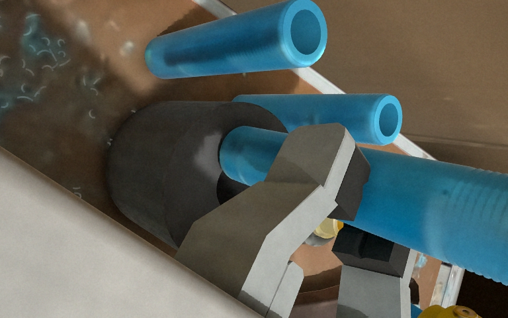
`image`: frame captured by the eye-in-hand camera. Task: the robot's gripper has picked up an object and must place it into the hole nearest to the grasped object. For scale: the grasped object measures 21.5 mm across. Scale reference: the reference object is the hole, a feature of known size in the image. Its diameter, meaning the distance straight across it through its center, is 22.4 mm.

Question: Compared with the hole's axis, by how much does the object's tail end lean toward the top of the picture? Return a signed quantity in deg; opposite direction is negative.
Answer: -3
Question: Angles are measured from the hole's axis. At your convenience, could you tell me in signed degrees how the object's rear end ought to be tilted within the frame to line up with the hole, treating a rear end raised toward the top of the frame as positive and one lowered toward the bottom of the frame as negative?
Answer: +3°
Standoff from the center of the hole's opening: 2.8 mm
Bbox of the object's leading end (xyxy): [218, 125, 264, 180]
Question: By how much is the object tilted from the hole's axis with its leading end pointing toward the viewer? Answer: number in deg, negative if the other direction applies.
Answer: -1
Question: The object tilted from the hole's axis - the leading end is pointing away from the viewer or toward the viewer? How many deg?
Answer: Away, 1 degree
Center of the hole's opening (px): [239, 186]
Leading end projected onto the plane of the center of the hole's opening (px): [238, 152]
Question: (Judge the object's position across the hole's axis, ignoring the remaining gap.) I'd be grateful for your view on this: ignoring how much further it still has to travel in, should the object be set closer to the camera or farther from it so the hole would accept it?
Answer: farther
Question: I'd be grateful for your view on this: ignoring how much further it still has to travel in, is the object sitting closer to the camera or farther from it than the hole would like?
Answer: closer
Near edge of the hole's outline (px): [217, 181]
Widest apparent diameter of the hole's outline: 56 px
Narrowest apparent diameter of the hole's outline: 44 px
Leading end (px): [242, 153]
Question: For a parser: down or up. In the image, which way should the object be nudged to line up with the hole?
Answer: down
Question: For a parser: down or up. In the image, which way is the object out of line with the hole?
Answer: up
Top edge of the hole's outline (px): [246, 159]
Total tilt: 3 degrees
